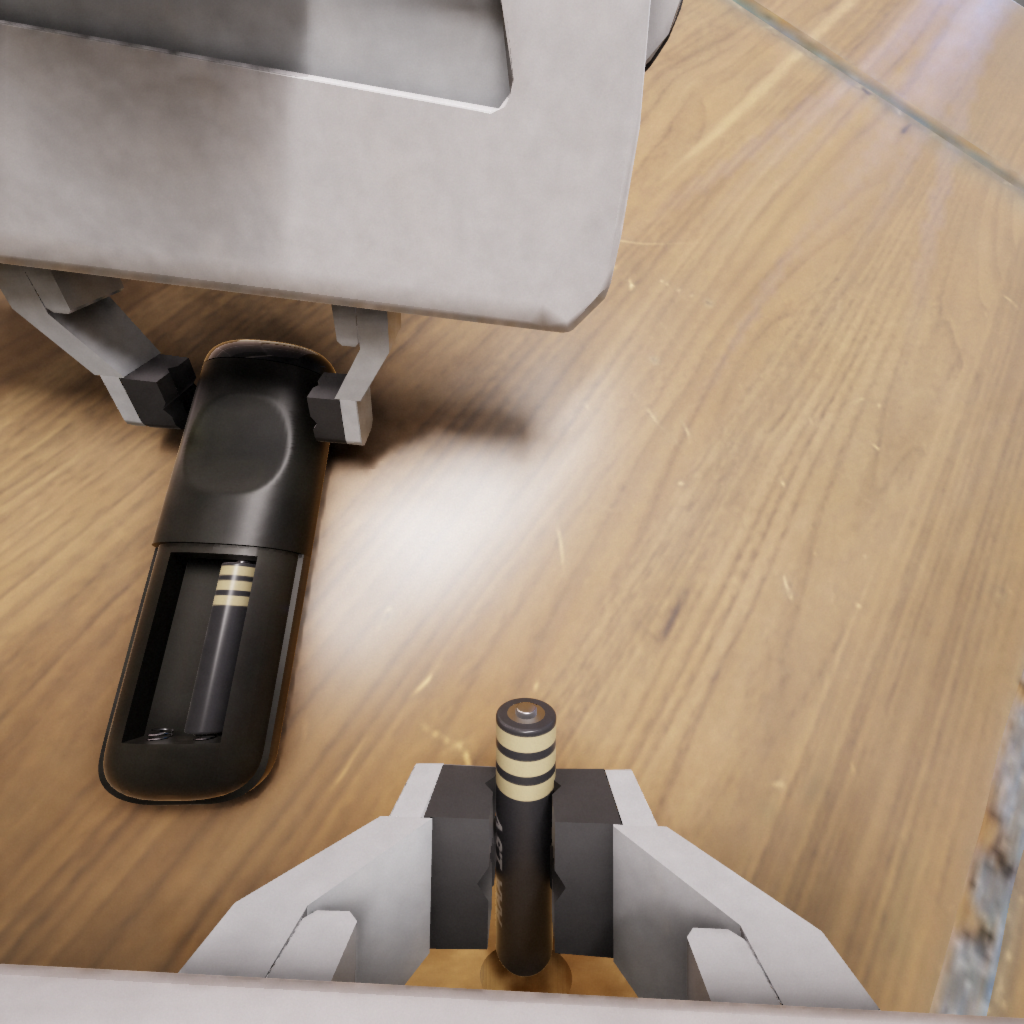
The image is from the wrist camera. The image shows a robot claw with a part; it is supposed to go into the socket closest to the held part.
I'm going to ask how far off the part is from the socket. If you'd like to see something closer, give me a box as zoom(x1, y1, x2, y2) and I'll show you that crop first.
zoom(340, 650, 700, 1010)
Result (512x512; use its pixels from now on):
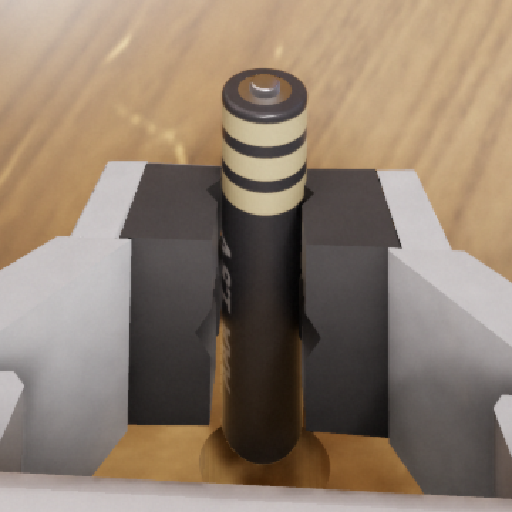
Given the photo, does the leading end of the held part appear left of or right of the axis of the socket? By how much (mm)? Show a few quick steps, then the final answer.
Leading end at (261, 419), socket at (264, 460)
Gap along the axis ≈ 3.9 mm
Pushed straight in, it lands at (261, 458)
Its miss has a component of 2.8 px left
Scale that way ≈ 8.13 px/mm
Offset = 2.8 / 8.13 = 0.3 mm
So: 0.3 mm left
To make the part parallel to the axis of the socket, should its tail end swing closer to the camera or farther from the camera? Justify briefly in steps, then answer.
If it were straight, the part would be seen about 61° from end-on
It's seen about 39° from end-on
Its tail end leans 61 - 39 = 22° closer to the camera, so its leading end points farther from the camera
So: Farther
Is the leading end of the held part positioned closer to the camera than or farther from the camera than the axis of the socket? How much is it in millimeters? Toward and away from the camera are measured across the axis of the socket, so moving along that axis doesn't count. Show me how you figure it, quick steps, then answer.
Leading end at (261, 419), socket at (264, 460)
Gap along the axis ≈ 3.9 mm
Pushed straight in, it lands at (261, 458)
Its miss has a component of 1.7 px farther from the camera
Scale that way ≈ 6.12 px/mm
Offset = 1.7 / 6.12 = 0.3 mm
So: 0.3 mm farther
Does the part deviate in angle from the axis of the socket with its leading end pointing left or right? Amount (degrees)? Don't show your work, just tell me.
0 degrees
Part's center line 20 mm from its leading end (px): (263, 271)
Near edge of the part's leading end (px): (261, 467)
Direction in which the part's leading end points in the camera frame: [0.00, 1.00, 0.10]
